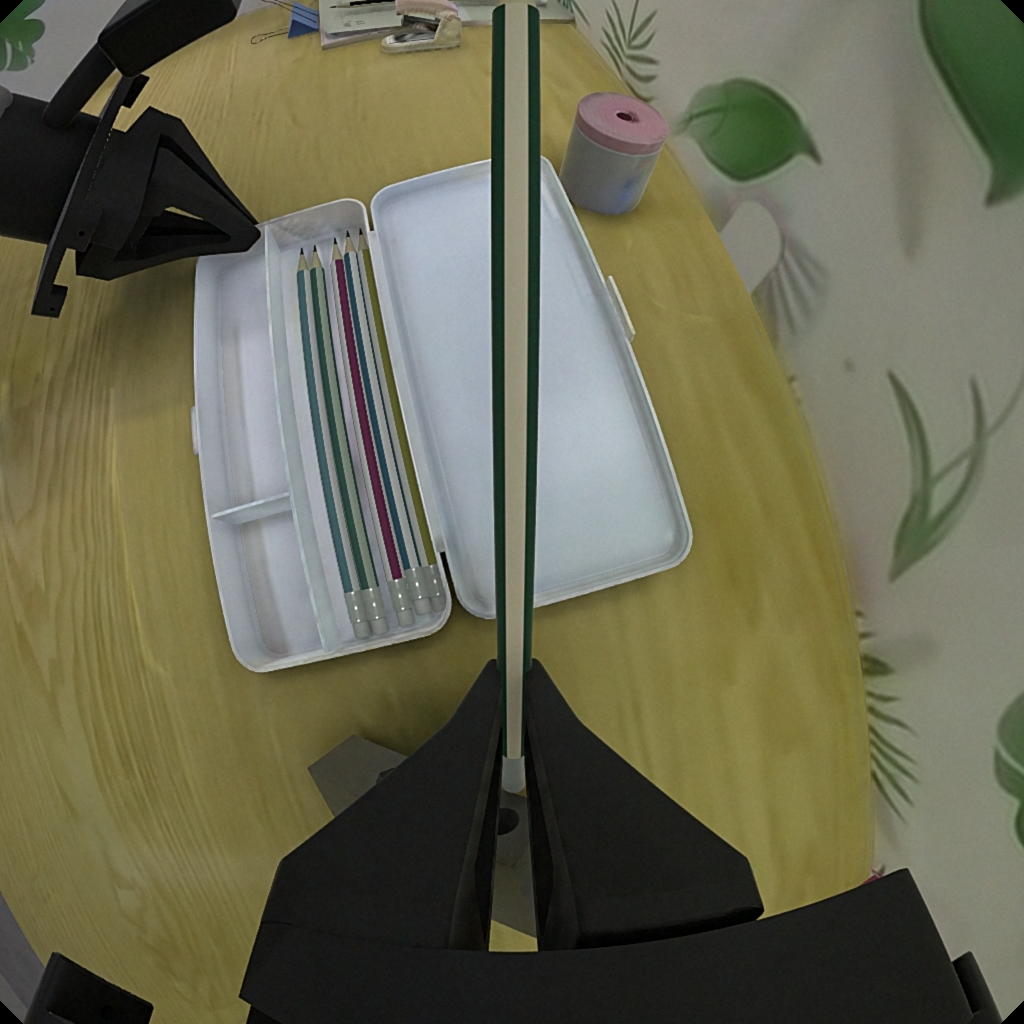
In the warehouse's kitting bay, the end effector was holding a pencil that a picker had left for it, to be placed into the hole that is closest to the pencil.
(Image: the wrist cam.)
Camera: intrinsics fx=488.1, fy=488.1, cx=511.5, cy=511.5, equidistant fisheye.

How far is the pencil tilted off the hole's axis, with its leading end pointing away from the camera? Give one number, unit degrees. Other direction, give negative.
17
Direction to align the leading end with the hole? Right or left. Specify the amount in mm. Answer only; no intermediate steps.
6.6 mm left
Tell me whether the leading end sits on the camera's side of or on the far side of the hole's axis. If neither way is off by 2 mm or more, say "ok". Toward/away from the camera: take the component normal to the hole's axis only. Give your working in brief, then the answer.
Leading end at [513, 784], hole at [500, 821]
Gap along the axis ≈ 1.7 mm
Pushed straight in, it lands at [514, 788]
Its miss has a component of 27.6 px away from the camera
Scale that way ≈ 2.43 px/mm
Offset = 27.6 / 2.43 = 11.4 mm
Final answer: far side
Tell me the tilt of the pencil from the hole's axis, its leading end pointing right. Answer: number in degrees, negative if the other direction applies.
-8
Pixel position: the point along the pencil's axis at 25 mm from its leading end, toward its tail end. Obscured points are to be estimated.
[513, 732]
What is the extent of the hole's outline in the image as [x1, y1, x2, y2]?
[481, 808, 519, 835]
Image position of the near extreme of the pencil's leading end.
[516, 793]
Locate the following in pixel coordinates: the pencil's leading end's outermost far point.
[510, 775]
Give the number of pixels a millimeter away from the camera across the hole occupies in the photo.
2.6
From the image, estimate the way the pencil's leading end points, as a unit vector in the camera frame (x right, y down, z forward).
[0.00, 0.90, 0.44]
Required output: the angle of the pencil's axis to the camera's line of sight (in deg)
32
